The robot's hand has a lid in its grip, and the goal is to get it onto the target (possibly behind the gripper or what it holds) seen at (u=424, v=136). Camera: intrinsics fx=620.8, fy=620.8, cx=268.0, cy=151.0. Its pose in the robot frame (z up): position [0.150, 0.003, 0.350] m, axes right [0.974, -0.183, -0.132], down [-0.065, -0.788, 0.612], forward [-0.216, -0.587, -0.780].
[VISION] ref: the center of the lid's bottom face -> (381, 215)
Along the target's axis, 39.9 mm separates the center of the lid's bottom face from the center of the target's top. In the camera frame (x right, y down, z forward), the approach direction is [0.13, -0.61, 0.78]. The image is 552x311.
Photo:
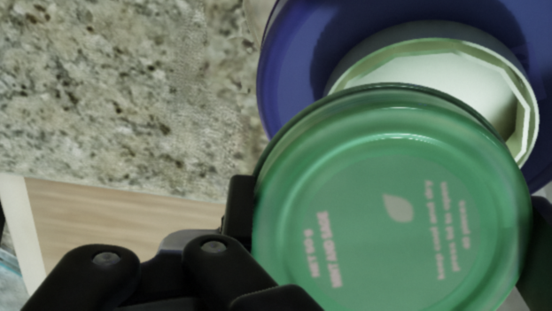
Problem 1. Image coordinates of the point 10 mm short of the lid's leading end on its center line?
(387, 232)
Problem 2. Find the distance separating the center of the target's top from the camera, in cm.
20.2 cm
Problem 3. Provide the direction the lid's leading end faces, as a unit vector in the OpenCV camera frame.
[0.02, -0.33, 0.95]
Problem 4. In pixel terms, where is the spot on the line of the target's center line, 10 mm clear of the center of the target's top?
(427, 156)
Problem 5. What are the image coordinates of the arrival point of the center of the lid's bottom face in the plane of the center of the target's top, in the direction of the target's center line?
(380, 127)
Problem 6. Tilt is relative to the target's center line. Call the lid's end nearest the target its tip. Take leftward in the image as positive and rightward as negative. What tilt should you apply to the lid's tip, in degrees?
-9°
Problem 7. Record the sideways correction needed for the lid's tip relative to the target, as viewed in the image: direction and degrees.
Right, 9°
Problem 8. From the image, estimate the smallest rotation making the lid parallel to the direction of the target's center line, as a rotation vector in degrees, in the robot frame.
[18, -9, 0]
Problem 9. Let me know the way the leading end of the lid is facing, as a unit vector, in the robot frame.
[-0.16, -0.30, -0.94]
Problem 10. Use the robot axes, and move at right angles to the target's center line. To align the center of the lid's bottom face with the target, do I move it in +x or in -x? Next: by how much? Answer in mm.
+x, 13.5 mm
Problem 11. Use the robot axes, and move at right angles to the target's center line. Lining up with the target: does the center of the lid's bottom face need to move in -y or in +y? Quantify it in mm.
-y, 4.6 mm
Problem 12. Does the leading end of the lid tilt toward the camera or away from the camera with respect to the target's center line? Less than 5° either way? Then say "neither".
away
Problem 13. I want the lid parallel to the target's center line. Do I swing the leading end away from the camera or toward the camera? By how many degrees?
toward, 18°
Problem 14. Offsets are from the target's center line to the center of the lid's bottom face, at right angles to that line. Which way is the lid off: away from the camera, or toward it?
toward
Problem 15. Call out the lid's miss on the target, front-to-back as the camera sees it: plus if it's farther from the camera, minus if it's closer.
-4.5 mm
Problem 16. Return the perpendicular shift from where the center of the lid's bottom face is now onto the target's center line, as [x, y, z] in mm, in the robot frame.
[13.5, -4.6, 0.0]
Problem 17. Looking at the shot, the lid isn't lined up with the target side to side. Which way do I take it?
Right
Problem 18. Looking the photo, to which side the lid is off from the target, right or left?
Left
